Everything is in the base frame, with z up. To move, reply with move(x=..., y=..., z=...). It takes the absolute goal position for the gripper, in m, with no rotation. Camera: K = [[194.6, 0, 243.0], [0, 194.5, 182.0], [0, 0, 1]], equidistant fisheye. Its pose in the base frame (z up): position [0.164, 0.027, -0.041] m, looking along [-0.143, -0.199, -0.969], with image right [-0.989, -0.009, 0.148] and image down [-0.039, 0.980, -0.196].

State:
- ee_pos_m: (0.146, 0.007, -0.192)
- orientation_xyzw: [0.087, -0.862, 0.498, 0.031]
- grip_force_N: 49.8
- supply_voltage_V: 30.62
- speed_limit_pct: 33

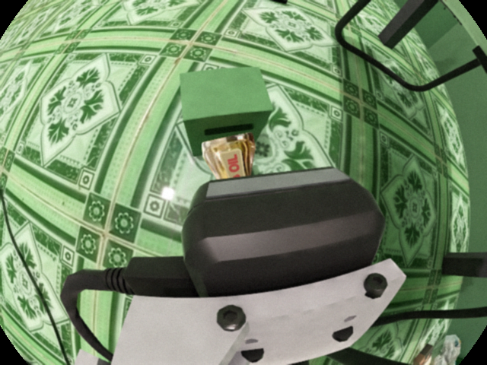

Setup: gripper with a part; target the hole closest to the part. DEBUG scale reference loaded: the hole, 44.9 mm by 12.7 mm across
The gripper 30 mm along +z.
move(x=0.146, y=0.007, z=-0.162)
